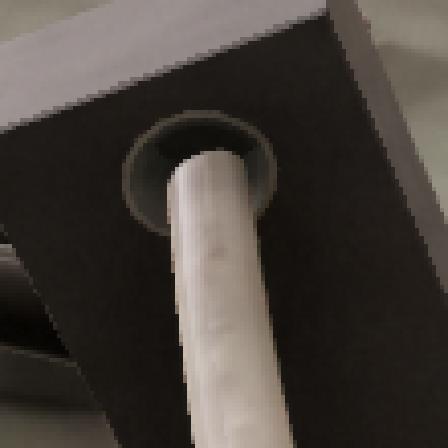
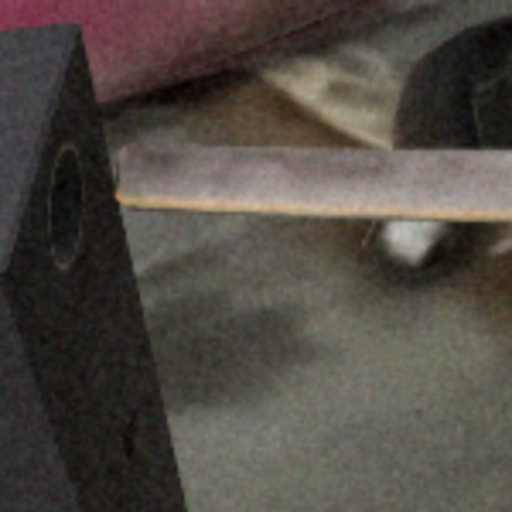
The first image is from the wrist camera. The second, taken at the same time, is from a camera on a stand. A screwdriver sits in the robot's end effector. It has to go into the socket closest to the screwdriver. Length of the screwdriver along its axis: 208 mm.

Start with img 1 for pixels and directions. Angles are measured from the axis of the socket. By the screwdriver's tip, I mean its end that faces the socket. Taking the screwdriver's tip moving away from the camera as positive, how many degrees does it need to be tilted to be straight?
8°

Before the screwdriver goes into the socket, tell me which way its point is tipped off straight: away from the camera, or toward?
Toward

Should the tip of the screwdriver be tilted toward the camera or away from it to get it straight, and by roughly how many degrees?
Away from the camera, 8°

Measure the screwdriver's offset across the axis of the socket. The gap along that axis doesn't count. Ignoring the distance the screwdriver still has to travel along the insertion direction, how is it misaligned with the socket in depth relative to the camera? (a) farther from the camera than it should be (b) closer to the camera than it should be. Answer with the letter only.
b

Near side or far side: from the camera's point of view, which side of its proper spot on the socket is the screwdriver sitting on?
Near side

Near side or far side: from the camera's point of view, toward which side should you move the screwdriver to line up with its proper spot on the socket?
Far side

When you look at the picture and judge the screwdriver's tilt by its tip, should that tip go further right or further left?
The tip should go further right.

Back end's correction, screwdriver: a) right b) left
b
